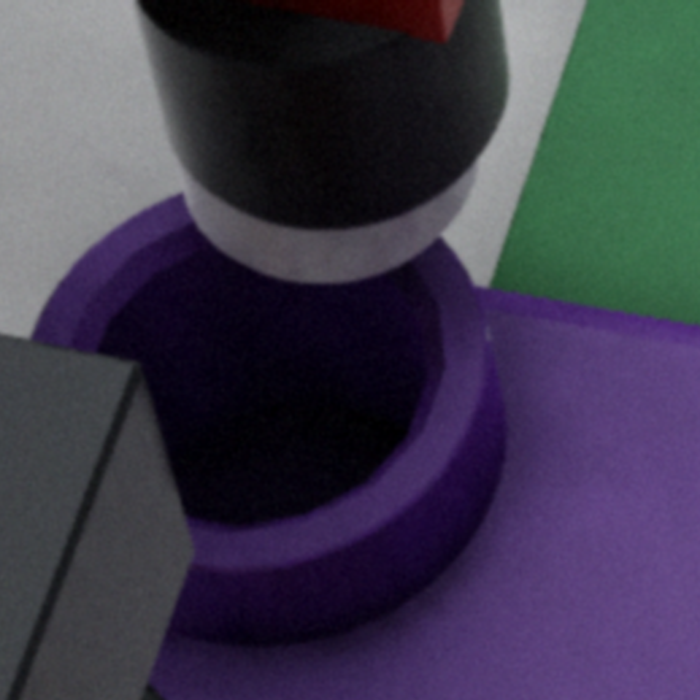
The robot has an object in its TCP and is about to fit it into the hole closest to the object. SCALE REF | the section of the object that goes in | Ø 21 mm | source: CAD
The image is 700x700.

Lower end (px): [334, 181]
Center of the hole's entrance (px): [253, 365]
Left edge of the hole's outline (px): [73, 418]
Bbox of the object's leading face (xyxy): [191, 72, 476, 294]
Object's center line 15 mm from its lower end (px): [305, 38]
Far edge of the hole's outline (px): [211, 221]
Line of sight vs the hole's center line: 35°
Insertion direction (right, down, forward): [0.09, 0.49, 0.87]
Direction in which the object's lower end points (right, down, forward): [0.07, 0.54, 0.84]
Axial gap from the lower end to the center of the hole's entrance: 9 mm
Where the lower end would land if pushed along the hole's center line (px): [353, 251]

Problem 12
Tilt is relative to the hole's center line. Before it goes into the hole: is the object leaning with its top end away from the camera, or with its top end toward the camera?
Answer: away

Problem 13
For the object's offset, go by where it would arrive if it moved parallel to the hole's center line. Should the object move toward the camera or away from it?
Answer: toward

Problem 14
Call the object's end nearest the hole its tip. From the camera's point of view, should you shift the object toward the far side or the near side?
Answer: The near side
